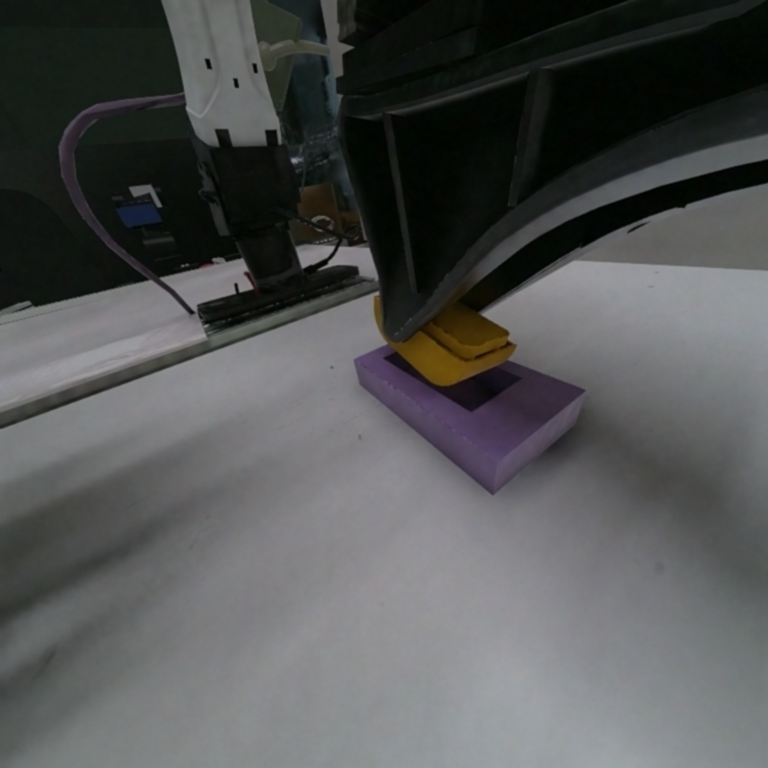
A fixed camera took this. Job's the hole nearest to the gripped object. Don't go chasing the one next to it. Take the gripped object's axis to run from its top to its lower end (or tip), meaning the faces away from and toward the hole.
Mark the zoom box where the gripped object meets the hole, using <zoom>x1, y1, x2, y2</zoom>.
<zoom>290, 220, 590, 520</zoom>
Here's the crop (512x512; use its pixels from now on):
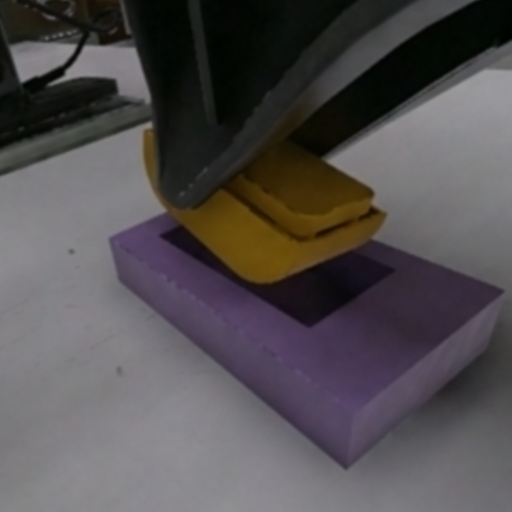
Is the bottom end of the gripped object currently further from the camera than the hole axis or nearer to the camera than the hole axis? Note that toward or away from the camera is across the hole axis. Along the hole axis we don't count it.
Further
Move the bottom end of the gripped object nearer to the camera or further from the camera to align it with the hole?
Nearer
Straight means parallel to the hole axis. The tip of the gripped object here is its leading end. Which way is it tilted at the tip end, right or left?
left
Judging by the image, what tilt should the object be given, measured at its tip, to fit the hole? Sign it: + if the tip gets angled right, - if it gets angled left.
15°
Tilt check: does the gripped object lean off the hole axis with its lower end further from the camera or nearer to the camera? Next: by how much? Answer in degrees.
Further, 5 degrees
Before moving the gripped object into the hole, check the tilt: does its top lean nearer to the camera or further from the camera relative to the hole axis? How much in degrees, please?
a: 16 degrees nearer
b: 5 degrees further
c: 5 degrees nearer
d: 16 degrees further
c
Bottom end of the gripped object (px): (239, 225)
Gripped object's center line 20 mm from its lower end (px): (255, 164)
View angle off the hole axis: 58 degrees
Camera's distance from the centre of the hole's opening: 14.2 cm
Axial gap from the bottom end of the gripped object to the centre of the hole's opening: 7.5 mm
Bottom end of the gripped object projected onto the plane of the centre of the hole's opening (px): (241, 246)
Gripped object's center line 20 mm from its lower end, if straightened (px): (236, 161)
